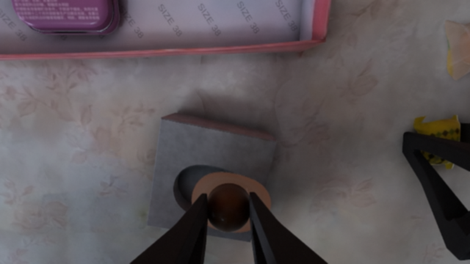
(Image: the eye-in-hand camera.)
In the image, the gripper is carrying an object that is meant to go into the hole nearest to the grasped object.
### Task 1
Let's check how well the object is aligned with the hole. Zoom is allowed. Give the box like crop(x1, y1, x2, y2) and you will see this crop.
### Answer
crop(120, 34, 350, 264)
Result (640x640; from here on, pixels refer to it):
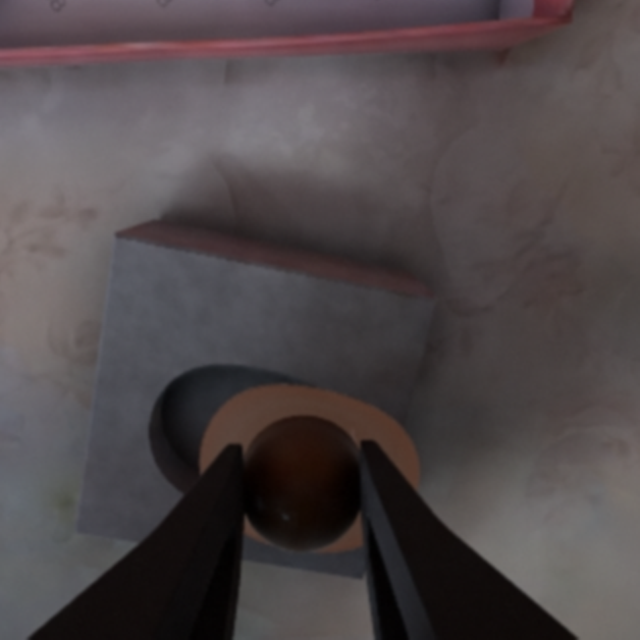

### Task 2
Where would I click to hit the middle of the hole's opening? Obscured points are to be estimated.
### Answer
(253,440)

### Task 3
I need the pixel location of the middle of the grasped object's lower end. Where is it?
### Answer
(310,465)

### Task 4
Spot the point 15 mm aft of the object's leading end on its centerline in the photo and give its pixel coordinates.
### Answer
(311,504)

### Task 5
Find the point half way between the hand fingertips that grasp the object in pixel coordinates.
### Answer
(302,464)

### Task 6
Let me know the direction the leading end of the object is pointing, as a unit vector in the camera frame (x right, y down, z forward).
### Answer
[-0.02, -0.13, 0.99]

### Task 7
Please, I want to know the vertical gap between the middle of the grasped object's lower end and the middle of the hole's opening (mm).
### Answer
10.4 mm

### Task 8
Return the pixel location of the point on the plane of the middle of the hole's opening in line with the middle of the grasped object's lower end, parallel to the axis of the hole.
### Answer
(310,441)

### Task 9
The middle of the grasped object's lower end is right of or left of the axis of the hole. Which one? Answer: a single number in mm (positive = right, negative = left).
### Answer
+13.9

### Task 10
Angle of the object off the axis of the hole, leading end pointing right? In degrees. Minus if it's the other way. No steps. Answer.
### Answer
+1

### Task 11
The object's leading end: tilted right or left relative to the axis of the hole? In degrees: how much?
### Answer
right, 1°

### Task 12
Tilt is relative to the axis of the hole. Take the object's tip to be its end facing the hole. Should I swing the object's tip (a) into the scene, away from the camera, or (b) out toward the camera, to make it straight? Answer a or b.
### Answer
b
